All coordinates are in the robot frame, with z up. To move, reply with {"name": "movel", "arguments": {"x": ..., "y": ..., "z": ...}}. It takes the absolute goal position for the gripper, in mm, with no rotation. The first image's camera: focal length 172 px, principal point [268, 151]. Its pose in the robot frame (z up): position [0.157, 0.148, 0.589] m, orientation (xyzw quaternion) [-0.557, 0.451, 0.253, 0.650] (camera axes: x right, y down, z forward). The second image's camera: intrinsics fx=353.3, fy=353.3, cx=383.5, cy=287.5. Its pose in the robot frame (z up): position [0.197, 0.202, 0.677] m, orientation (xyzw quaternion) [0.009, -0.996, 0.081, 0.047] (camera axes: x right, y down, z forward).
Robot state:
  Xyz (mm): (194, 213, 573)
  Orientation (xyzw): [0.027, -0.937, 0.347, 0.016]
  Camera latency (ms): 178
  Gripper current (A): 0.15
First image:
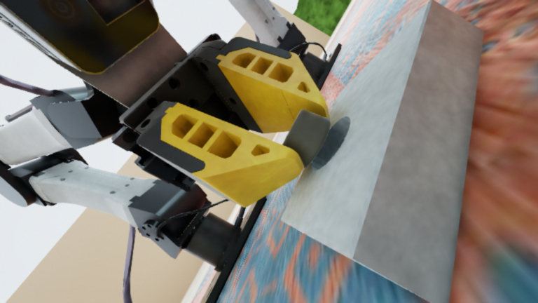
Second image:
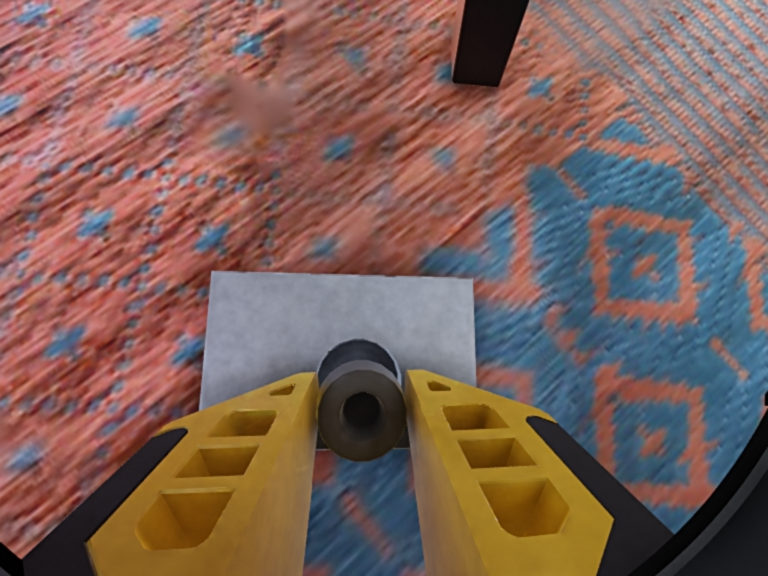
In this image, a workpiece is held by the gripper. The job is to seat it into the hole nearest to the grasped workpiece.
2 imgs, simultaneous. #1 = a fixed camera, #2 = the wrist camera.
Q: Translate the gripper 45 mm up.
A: {"name": "movel", "arguments": {"x": 194, "y": 213, "z": 618}}
